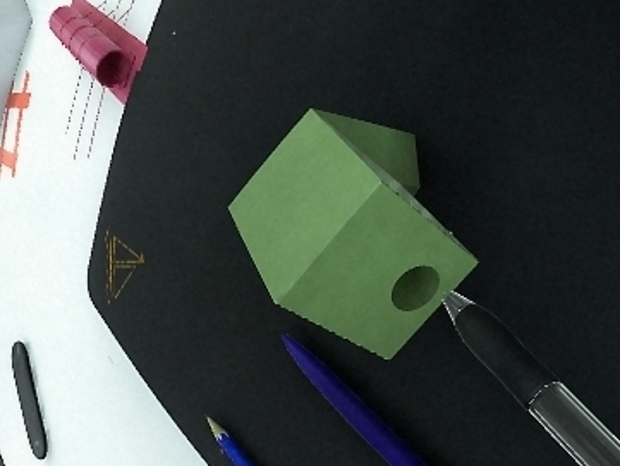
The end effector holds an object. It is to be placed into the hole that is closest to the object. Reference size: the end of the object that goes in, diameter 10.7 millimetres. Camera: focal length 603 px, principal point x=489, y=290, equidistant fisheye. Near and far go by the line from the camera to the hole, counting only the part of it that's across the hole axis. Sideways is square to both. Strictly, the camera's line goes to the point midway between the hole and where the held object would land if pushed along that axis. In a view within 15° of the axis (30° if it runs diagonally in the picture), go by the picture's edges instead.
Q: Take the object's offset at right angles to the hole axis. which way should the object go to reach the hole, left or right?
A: left
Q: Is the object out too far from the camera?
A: No
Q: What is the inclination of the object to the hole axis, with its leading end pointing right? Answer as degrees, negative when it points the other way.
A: -1
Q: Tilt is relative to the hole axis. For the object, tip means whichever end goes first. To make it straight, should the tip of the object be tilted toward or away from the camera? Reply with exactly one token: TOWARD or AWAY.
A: AWAY
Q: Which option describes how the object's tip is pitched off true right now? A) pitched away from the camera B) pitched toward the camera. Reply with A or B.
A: B
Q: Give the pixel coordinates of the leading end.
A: x=447, y=295
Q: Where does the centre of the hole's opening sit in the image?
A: x=415, y=288
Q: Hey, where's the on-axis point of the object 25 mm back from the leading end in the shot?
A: x=505, y=355
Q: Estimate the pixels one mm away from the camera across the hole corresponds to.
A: 2.4
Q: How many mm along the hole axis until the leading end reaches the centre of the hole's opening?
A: 13.7 mm
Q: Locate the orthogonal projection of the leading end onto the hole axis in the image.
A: x=439, y=316
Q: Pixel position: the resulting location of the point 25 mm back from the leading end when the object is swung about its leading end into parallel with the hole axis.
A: x=499, y=354
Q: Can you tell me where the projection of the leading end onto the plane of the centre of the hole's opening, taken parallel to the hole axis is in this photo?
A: x=422, y=267
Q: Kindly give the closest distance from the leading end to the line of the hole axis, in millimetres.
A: 7.1 mm
